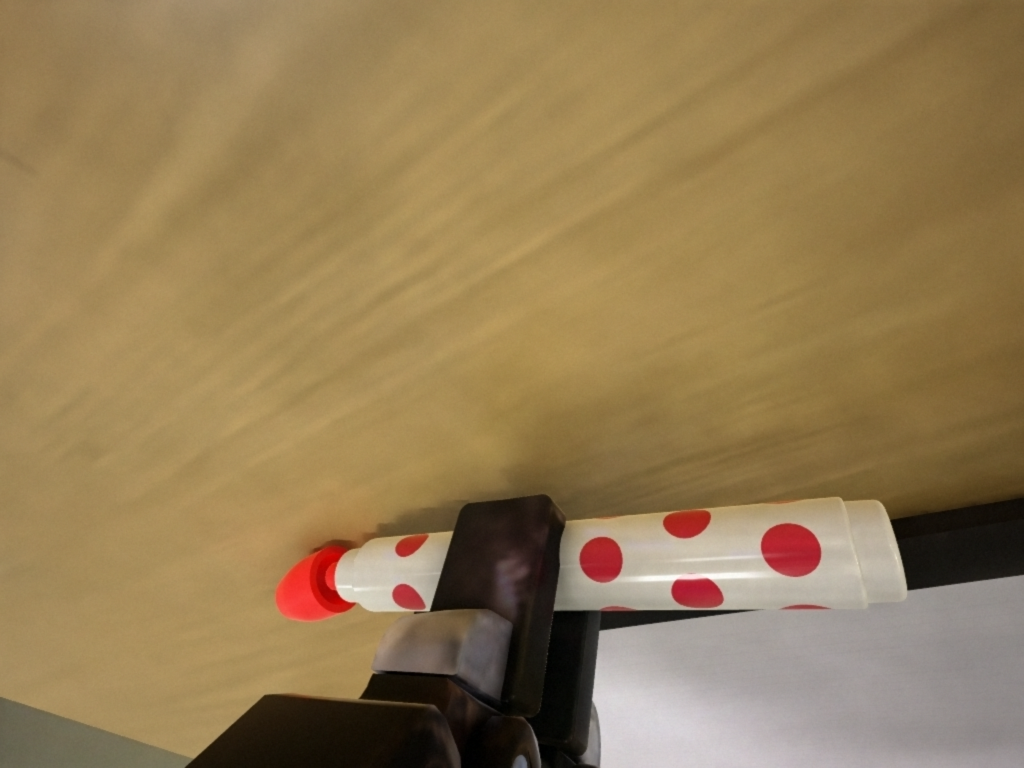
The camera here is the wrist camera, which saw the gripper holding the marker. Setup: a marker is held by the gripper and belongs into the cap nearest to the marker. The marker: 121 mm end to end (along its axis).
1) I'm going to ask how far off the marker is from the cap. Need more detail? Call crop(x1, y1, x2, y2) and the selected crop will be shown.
crop(260, 400, 500, 640)
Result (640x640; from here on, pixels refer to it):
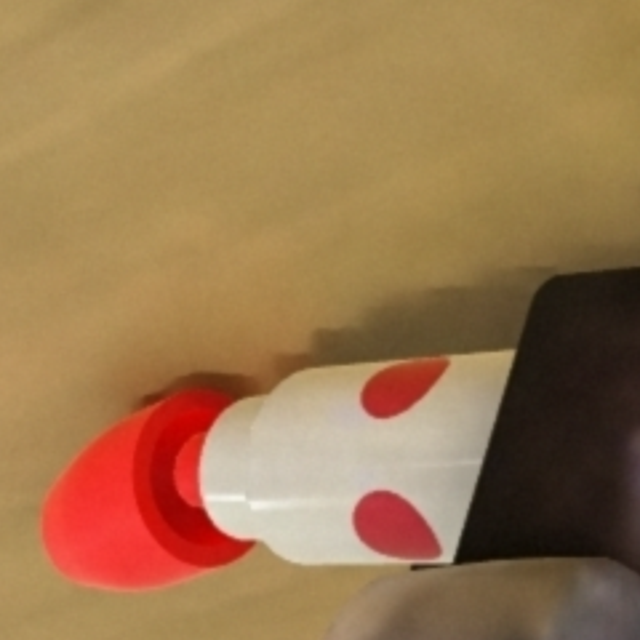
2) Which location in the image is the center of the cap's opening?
(207, 476)
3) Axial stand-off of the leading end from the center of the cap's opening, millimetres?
3.9 mm
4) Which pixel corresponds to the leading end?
(193, 469)
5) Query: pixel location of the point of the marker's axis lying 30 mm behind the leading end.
(439, 457)
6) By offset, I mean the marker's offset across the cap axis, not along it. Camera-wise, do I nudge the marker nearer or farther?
farther
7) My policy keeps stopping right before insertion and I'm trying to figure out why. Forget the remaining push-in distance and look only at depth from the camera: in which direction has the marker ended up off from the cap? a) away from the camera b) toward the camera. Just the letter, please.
b
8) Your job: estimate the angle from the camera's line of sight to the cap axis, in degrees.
40.0 degrees
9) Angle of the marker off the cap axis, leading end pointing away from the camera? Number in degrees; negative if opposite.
-1.1
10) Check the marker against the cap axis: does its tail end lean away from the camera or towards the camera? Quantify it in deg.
Away, 1.1 degrees
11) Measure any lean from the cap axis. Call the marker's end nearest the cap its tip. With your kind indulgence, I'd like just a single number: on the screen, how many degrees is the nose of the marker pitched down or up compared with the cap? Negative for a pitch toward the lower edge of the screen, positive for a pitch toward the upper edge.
+14.0°
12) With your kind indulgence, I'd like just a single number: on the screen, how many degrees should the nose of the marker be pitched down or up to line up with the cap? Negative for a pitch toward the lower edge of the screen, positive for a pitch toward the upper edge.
-14.0°
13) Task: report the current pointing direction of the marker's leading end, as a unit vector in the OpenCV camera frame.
[-0.87, 0.20, 0.46]
